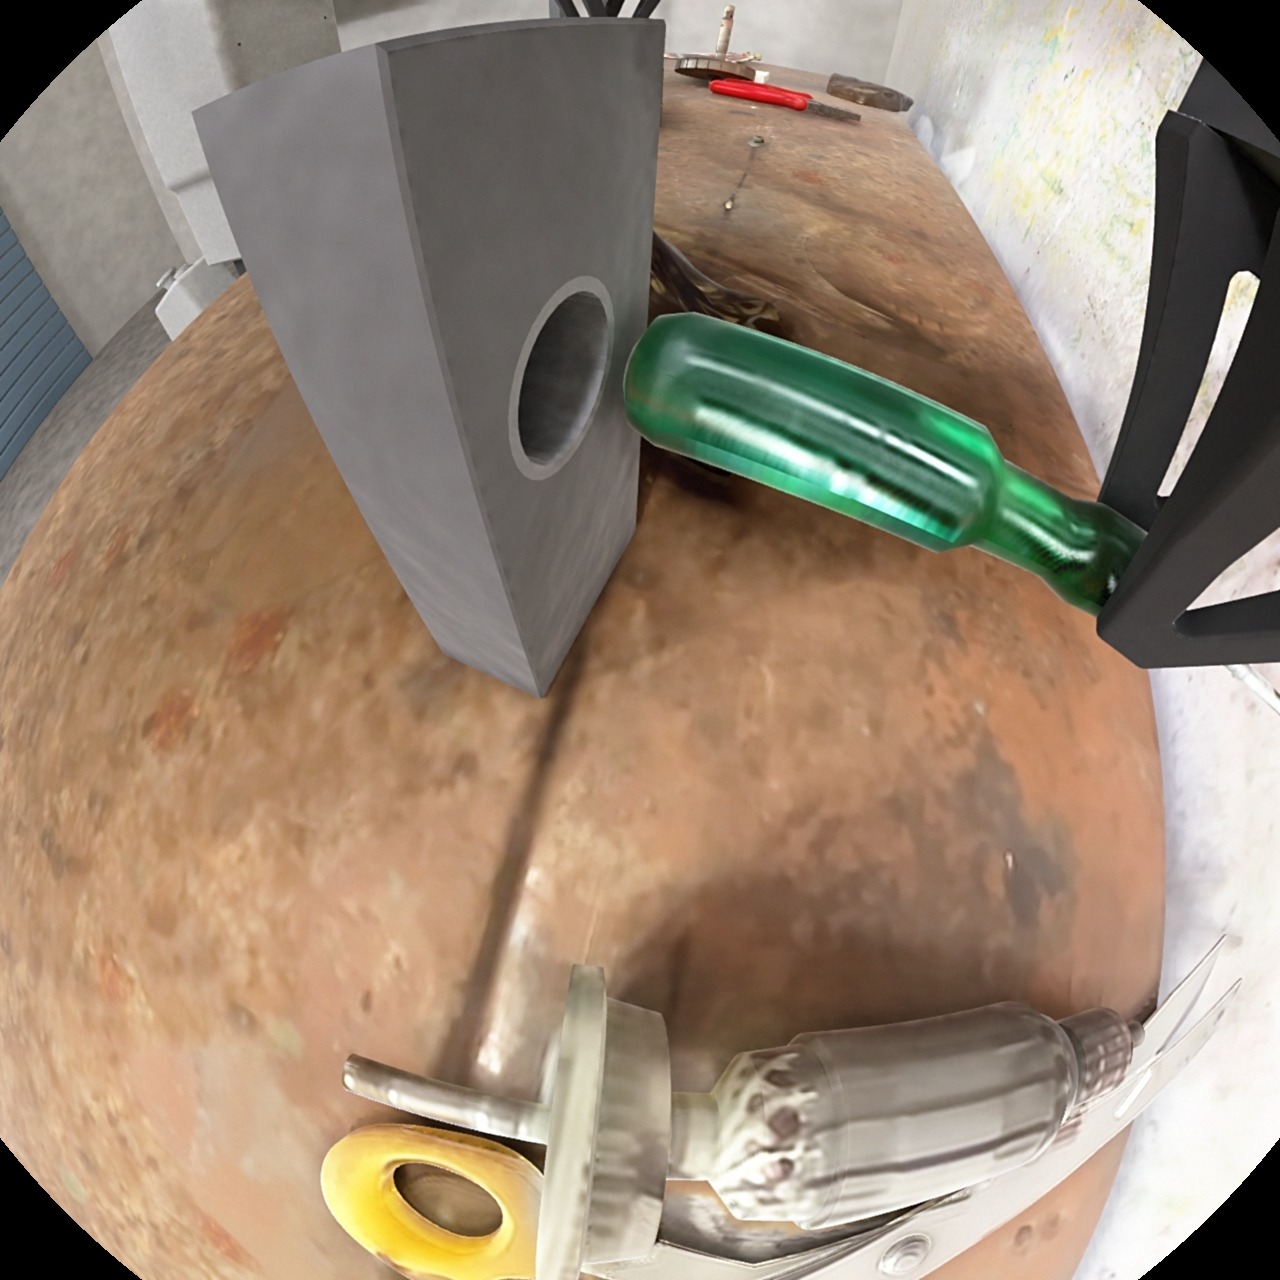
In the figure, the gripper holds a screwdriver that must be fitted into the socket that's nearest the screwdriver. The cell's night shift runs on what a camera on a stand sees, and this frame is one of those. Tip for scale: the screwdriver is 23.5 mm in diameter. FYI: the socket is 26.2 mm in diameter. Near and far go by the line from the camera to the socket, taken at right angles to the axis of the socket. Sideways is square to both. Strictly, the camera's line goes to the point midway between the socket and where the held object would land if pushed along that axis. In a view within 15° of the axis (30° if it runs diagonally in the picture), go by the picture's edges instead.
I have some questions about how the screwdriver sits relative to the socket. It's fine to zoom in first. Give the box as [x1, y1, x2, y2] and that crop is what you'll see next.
[330, 20, 1120, 810]
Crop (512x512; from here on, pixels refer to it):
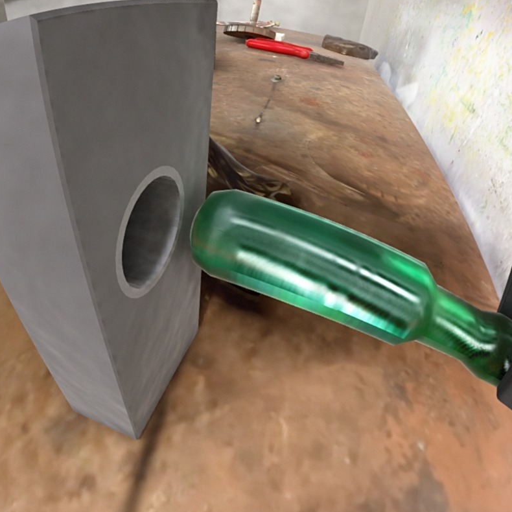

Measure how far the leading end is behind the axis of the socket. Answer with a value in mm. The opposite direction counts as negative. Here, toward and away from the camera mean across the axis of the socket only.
+17

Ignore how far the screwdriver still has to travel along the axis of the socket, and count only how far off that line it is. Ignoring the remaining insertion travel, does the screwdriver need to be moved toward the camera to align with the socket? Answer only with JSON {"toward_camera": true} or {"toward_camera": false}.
{"toward_camera": true}

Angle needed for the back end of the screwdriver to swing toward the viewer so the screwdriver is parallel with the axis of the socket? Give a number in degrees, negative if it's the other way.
+1

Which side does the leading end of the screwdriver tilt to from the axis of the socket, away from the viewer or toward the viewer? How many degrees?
1° toward

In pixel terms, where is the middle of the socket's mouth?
(154, 233)

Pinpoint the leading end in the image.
(196, 224)

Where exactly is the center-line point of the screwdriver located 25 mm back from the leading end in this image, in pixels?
(289, 253)

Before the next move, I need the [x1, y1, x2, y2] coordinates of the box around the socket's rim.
[121, 175, 180, 288]

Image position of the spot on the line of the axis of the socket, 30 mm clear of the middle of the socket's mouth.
(287, 274)

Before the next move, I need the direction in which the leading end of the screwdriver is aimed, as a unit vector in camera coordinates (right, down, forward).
[-0.92, -0.36, 0.13]

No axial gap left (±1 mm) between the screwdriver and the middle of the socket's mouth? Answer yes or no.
no

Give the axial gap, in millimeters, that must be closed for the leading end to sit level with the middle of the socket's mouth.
3 mm

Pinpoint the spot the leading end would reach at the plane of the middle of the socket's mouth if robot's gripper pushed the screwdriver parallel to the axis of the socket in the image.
(185, 221)
